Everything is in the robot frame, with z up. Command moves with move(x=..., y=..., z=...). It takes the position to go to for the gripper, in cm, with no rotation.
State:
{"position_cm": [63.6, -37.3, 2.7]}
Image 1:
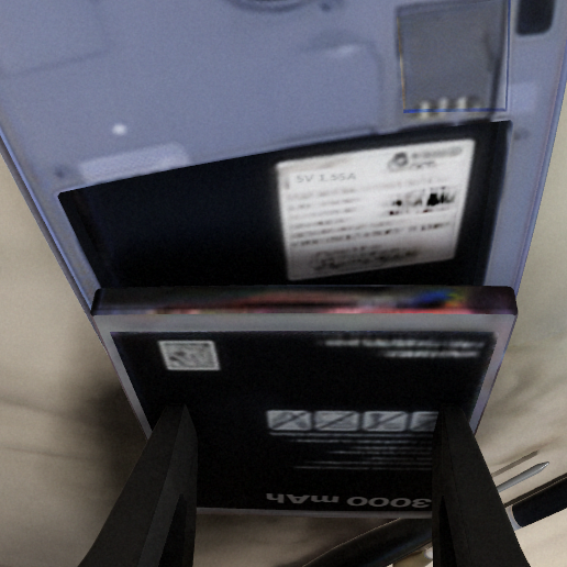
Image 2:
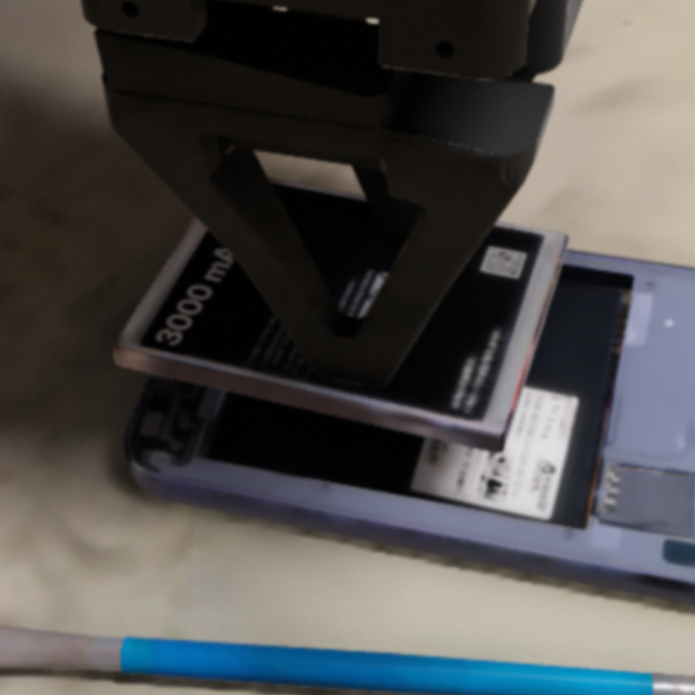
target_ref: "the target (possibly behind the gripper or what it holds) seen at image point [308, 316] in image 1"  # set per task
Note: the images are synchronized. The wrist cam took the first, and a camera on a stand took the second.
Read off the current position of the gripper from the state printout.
[63.6, -37.3, 2.7]
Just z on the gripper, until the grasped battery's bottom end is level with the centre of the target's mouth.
move(x=63.6, y=-37.3, z=1.5)
